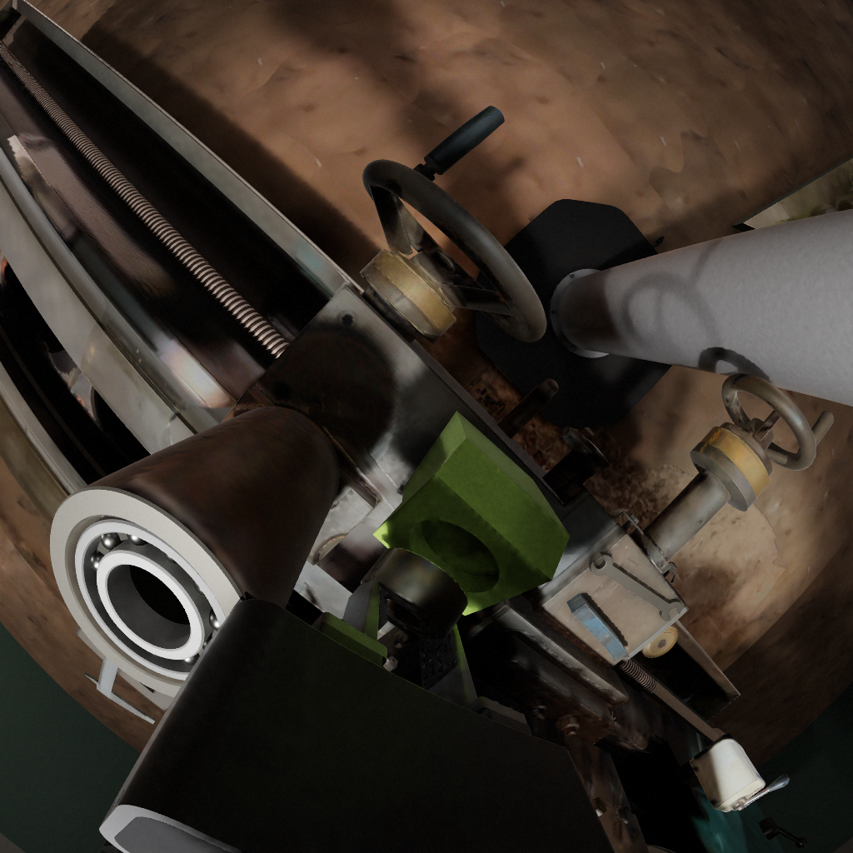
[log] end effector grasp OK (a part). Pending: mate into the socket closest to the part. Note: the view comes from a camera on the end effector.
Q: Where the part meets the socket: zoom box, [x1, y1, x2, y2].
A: [310, 430, 520, 640]
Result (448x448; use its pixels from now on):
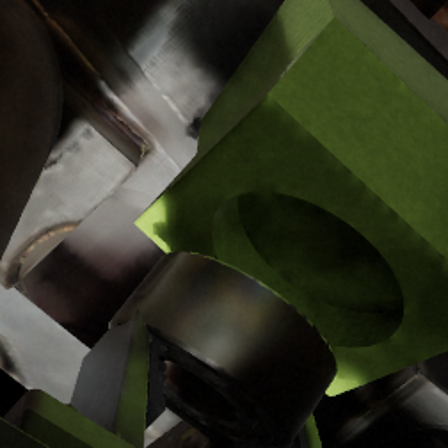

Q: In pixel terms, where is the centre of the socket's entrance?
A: [303, 274]

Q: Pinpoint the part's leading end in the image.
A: [247, 318]

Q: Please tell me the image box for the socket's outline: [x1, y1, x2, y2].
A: [211, 191, 404, 347]

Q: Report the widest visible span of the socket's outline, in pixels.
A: 216

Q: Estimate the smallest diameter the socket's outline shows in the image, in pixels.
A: 121

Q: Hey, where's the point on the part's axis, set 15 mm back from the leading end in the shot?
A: [211, 367]

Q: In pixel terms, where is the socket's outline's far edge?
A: [271, 319]

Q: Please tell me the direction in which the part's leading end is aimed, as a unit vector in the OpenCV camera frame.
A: [0.54, -0.60, 0.59]

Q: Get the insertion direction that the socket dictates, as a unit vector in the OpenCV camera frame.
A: [0.51, -0.49, 0.71]

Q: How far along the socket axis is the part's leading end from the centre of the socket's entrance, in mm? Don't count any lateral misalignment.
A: 22.2 mm

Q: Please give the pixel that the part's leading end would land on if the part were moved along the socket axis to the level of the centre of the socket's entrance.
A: [292, 256]

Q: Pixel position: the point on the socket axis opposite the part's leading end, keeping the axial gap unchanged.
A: [260, 336]

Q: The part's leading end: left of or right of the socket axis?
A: left

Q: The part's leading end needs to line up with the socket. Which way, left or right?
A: right

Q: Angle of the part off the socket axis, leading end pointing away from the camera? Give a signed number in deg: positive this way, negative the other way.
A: -10

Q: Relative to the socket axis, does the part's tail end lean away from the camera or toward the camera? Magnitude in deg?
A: 10° away

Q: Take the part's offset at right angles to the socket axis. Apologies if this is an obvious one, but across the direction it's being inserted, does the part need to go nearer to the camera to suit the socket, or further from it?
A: further

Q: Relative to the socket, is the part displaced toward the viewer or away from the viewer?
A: Toward the viewer

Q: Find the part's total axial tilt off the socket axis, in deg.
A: 10
